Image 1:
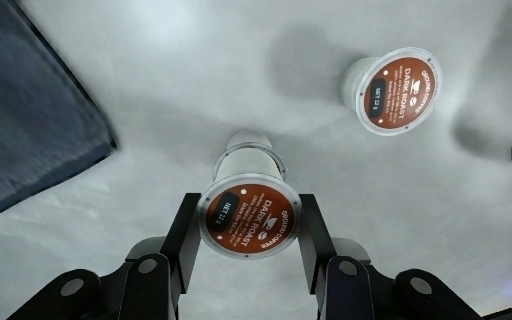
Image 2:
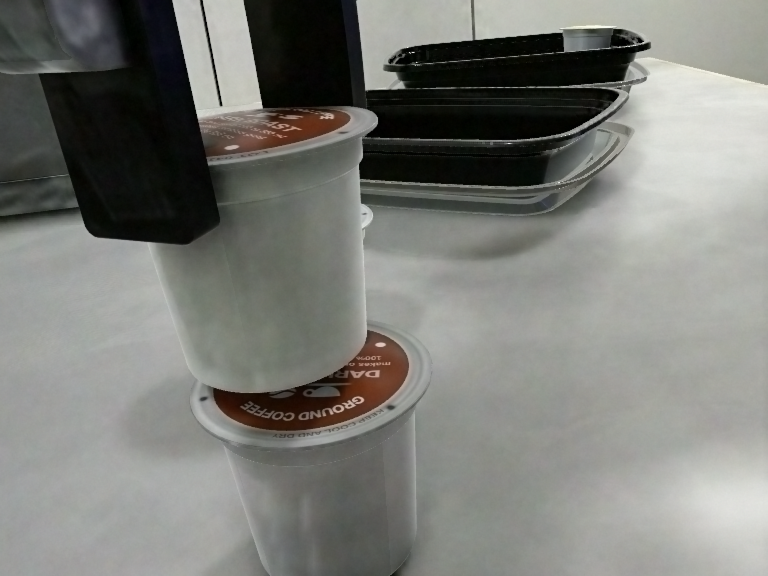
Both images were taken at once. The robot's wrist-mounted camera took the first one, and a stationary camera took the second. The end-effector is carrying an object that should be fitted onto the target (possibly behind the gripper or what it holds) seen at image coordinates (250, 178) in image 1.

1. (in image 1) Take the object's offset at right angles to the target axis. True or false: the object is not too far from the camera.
True

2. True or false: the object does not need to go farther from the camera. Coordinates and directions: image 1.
False

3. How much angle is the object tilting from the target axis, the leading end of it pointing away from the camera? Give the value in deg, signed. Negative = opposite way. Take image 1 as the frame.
+0.4
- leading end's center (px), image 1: (248, 174)
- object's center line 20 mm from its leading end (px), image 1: (249, 191)
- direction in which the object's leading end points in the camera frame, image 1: [-0.05, -0.43, 0.90]
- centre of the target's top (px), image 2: (311, 368)
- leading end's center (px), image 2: (278, 346)
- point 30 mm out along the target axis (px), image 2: (289, 233)
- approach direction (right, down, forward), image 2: [0.10, 0.91, 0.41]
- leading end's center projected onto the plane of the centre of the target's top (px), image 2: (282, 368)
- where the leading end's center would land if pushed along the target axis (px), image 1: (248, 170)

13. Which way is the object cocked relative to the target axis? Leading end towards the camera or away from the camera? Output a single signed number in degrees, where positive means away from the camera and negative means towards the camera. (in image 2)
-0.6
